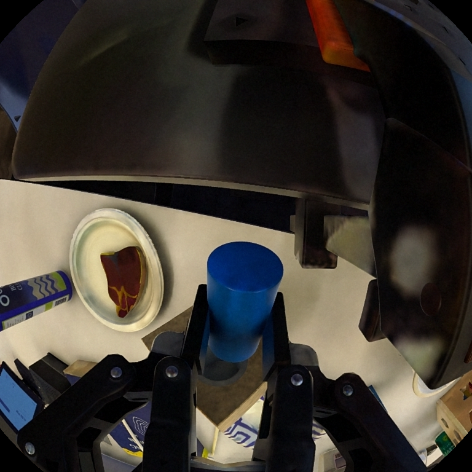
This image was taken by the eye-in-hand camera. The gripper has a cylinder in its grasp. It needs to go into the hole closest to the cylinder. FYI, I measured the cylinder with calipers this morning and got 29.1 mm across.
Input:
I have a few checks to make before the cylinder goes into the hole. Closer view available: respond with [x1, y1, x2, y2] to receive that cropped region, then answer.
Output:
[120, 220, 330, 430]
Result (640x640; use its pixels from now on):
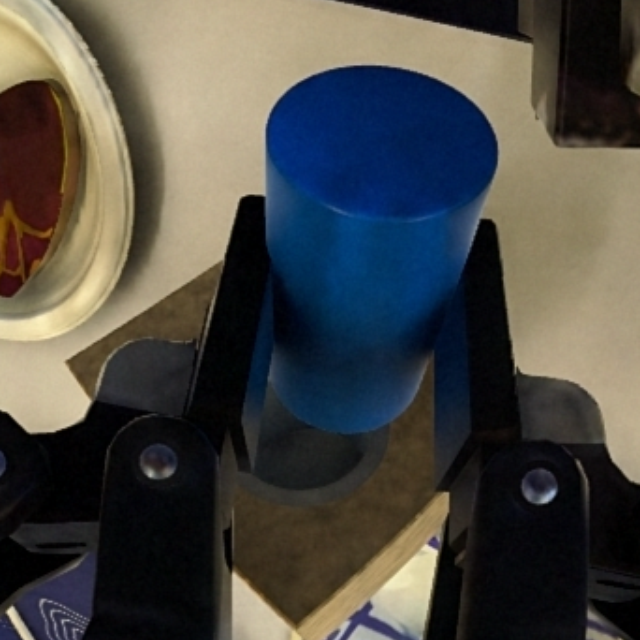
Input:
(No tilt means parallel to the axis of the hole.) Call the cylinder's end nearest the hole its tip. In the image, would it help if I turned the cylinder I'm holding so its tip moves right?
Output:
Yes
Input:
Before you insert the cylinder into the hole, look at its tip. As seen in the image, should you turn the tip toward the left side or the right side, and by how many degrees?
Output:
The right side, 6 degrees
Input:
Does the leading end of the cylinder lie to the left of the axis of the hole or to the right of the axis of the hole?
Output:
Right
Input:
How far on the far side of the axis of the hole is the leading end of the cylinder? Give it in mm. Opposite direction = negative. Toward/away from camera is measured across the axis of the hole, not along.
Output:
0.1
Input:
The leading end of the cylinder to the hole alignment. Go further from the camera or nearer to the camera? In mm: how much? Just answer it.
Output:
Nearer, 0.1 mm
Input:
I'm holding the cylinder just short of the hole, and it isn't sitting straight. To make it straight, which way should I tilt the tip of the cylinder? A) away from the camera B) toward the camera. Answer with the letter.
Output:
B
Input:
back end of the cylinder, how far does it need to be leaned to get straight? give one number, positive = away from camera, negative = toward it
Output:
+3°
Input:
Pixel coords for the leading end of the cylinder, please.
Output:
x=345, y=366
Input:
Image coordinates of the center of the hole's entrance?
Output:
x=300, y=425
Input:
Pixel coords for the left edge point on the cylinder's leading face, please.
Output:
x=268, y=371
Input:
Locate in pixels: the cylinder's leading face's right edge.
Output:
x=419, y=359
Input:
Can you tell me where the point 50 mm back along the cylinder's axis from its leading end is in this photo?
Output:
x=373, y=186
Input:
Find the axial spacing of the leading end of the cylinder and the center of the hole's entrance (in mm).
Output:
24.5 mm
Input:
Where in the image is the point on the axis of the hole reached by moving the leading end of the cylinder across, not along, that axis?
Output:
x=289, y=373
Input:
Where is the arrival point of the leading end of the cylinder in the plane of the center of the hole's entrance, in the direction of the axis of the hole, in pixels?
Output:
x=348, y=419
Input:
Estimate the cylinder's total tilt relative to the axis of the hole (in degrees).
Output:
6 deg
